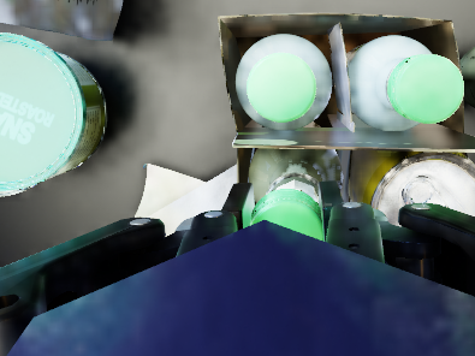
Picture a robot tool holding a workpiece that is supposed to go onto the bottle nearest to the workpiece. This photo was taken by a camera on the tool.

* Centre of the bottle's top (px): (295, 214)
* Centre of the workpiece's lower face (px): (287, 223)
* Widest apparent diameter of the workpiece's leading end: 73 px
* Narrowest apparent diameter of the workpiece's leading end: 71 px
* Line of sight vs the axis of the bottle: 16 deg
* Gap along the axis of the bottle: 12.8 mm
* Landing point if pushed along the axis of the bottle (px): (287, 213)
